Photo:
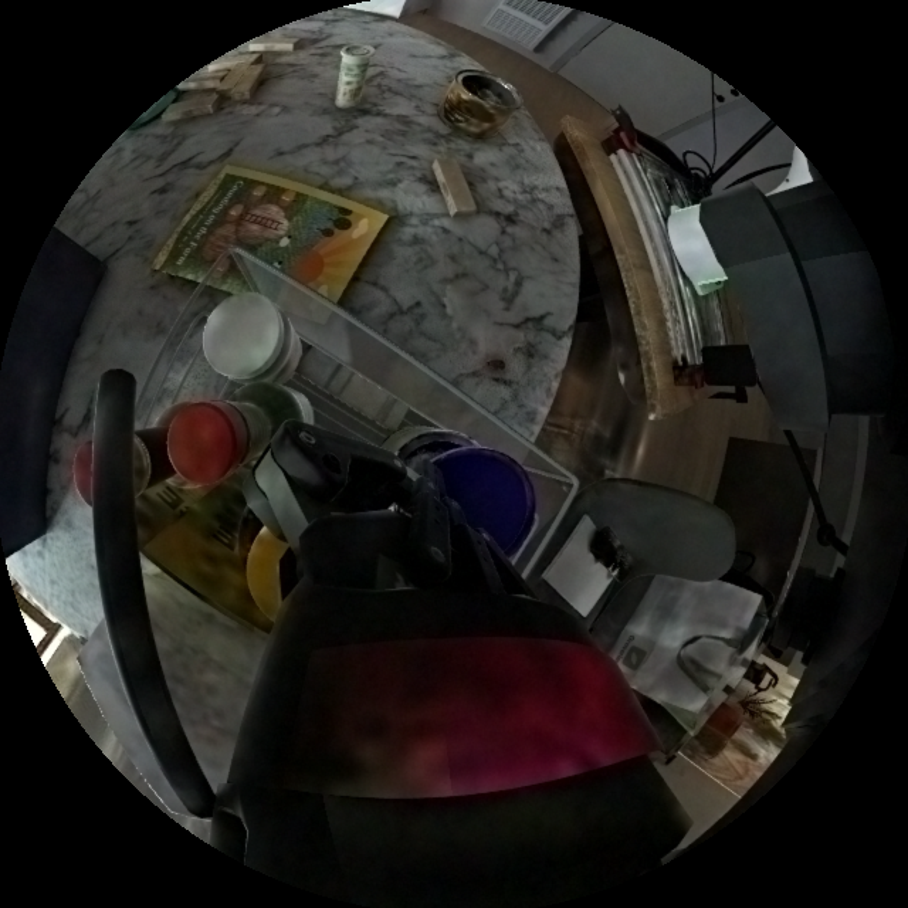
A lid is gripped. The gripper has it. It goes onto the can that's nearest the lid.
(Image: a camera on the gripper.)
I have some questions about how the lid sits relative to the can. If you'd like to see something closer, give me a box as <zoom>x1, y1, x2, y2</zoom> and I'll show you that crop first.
<zoom>340, 400, 580, 640</zoom>
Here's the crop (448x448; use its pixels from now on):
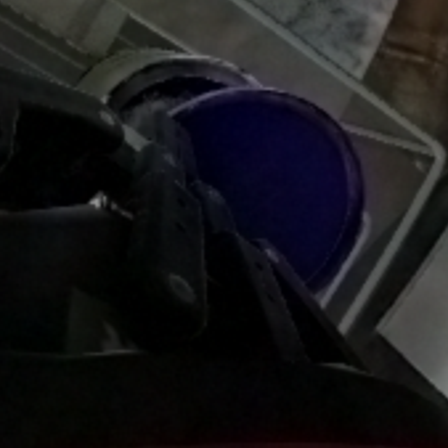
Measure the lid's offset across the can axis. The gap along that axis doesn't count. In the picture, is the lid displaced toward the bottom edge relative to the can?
Yes
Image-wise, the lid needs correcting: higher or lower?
Higher
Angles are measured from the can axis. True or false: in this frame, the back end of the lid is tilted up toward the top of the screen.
False
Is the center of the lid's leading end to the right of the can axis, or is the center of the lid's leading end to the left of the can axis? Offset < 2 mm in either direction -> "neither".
Right
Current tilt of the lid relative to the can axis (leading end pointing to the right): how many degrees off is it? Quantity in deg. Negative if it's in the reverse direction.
7
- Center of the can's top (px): (189, 167)
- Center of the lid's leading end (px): (237, 211)
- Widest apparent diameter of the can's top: 221 px
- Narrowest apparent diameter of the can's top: 202 px
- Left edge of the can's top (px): (77, 177)
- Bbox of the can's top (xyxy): [79, 55, 288, 270]
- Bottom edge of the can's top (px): (190, 270)
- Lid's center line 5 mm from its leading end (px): (241, 217)
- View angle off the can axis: 24 deg
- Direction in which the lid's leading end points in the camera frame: [-0.24, -0.25, 0.94]
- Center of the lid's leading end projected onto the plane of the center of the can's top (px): (198, 181)
